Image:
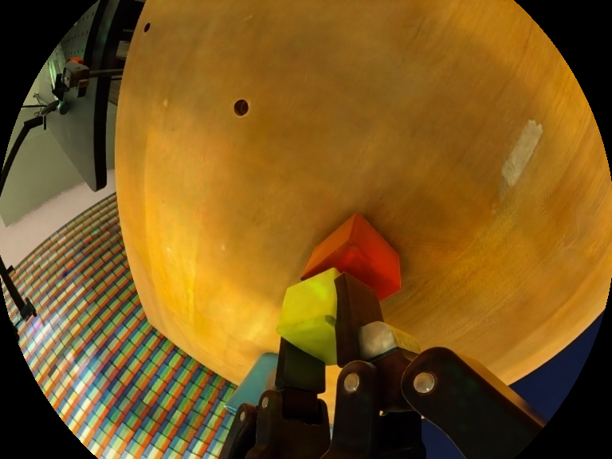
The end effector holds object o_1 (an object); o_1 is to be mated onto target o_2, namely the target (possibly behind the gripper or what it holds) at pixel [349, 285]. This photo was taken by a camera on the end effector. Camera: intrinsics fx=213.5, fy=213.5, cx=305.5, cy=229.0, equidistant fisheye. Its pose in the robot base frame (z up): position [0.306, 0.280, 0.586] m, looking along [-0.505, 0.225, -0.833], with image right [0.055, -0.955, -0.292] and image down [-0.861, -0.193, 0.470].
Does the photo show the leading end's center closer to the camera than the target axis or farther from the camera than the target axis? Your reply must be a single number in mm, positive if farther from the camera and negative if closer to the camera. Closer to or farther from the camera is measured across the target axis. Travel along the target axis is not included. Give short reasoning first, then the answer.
Leading end at (330, 298), target at (349, 285)
Gap along the axis ≈ 4.9 mm
Pushed straight on, it lands at (332, 291)
Its miss has a component of 9.4 px farther from the camera
Scale that way ≈ 1.43 px/mm
Offset = 9.4 / 1.43 = 6.6 mm
Answer: 6.6
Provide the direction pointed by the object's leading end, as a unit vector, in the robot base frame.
[0.01, 0.06, -1.00]
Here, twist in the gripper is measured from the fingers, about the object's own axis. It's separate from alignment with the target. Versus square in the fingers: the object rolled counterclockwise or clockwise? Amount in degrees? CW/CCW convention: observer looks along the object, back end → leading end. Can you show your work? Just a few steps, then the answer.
Across its leading end, its midline runs from (308, 276) to (350, 316)
Square in the fingers, that would run from (304, 278) to (354, 315)
So it's rolled about 8° clockwise
Answer: clockwise, 8 deg
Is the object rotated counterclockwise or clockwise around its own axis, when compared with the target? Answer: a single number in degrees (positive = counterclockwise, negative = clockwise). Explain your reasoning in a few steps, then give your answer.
Across its leading end, its midline runs from (308, 276) to (350, 316)
Matched to the target, that would run from (304, 279) to (354, 315)
So it's rolled about 9° clockwise
Answer: -9
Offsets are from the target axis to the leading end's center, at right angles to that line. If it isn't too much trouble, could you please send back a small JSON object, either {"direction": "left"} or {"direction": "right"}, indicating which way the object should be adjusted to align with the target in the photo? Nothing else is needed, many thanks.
{"direction": "right"}
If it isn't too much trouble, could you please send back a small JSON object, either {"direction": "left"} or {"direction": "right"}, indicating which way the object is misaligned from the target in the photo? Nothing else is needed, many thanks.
{"direction": "left"}
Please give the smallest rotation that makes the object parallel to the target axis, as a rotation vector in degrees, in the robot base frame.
[-4, 1, 0]
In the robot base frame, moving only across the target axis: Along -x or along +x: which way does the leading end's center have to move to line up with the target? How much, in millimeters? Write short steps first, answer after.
Move right ≈ 7.2 mm, along [-0.01, -1.00, 0.00]
Move farther from the camera ≈ -6.6 mm, along [-1.00, 0.01, 0.00]
x: 7.2 × -0.01 + -6.6 × -1.0 = 6.5 mm
Answer: +x, 6.5 mm
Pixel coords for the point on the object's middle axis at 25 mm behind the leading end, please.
(321, 341)
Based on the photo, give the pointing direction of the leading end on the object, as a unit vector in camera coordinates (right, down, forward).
[0.23, -0.49, 0.84]
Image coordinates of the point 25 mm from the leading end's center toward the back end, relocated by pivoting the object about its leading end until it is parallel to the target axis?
(317, 340)
